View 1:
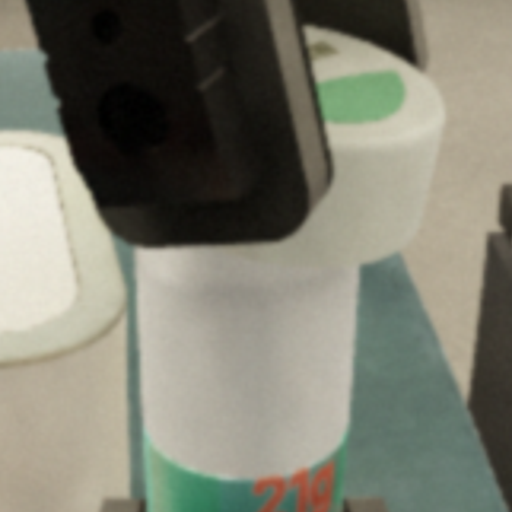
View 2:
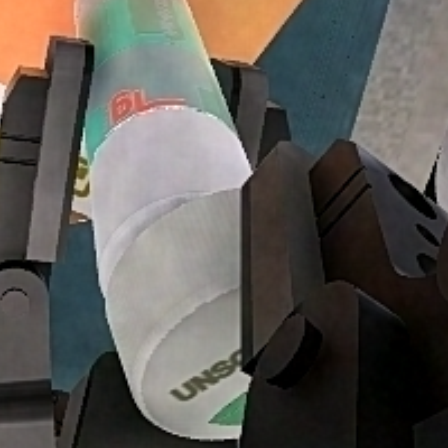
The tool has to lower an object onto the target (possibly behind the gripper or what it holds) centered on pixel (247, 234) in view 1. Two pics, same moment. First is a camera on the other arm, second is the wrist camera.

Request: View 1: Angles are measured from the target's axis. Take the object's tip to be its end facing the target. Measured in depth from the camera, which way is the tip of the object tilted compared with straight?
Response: Away from the camera
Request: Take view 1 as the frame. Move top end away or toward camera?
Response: away
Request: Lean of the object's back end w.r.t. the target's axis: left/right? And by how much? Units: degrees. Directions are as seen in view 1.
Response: right, 9°
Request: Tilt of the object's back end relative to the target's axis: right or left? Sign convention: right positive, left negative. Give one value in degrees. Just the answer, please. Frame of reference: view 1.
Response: 9
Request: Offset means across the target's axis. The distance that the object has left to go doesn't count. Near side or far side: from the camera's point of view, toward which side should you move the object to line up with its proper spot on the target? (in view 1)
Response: Near side
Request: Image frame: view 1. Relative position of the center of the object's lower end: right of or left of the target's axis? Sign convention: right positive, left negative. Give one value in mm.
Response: 3.3
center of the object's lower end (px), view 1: [278, 189]
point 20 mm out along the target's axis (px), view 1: [247, 59]
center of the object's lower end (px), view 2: [226, 282]
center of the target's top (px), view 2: [191, 275]
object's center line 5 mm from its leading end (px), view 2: [238, 310]
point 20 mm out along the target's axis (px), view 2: [216, 384]
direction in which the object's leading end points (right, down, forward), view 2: [-0.31, -0.68, 0.67]
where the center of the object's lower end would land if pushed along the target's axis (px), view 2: [220, 262]
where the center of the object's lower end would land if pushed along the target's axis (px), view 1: [277, 224]
